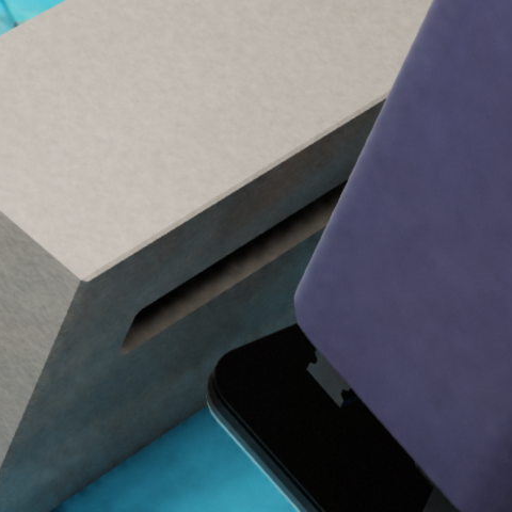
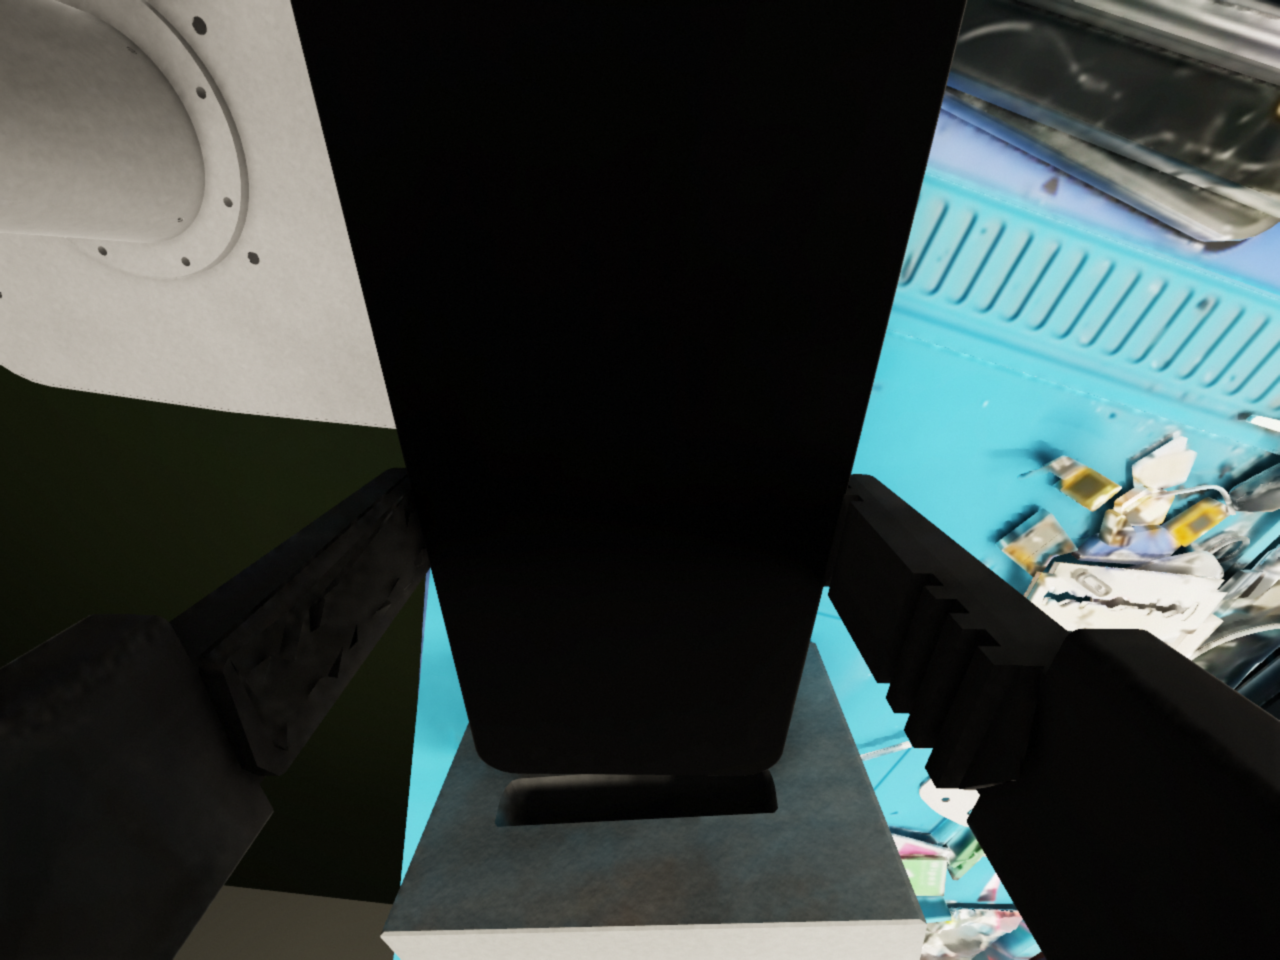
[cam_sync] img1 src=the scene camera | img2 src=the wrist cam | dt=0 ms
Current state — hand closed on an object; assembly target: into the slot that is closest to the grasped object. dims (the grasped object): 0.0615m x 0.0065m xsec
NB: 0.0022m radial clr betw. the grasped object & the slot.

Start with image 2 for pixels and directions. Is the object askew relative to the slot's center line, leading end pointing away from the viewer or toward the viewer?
away
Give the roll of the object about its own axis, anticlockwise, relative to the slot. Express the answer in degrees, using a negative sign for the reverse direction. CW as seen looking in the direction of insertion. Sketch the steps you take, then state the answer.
Across its leading end, its midline runs from [500, 761] to [758, 764]
Matched to the slot, that would run from [502, 756] to [759, 769]
So it's rolled about 2° anticlockwise
So: 2
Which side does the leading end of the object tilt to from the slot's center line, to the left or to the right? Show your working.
Leading end at [629, 763]
50 mm back along its center line: [629, 574]
If it were straight, that would be at [574, 574]
The difference has a component of 51.7 px to the right
At about 6.19 px/mm, that's 51.7 / 6.19 = 8.4 mm
Its rear end leans asin(8.4 / 50) = 10° that way, so its leading end points to the left
So: left
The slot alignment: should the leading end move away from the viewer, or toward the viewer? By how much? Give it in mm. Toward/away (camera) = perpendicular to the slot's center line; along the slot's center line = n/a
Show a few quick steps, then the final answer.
Image 2: leading end at [629, 763], slot at [632, 794]
Image 1: leading end at [336, 314], slot at [256, 253]
Let g be the gap along the axis, d the offset away from image 2's camera, and s the offset to the right in image 2
s ≈ 1.4 mm
In image 2 it looks 5.3 mm out along the axis: 0.52 g + 0.85 d - 0.01 s = 5.3
In image 1 it looks 15.3 mm out along the axis: 0.96 g + 0.26 d - 0.13 s = 15.3
Solving: g = 17.3 mm, d = -4.3 mm
So: 4.3 mm away
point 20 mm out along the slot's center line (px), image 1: [351, 333]
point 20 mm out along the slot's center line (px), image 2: [615, 739]
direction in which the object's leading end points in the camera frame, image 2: [-0.01, 0.89, 0.45]
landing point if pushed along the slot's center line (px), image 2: [643, 810]
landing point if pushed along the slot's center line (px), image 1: [253, 244]
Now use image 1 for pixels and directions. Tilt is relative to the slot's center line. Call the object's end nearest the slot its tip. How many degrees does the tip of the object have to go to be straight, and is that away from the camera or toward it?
8°, toward the camera
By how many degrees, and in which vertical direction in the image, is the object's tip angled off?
7° up
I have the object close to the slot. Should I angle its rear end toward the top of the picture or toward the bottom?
Top
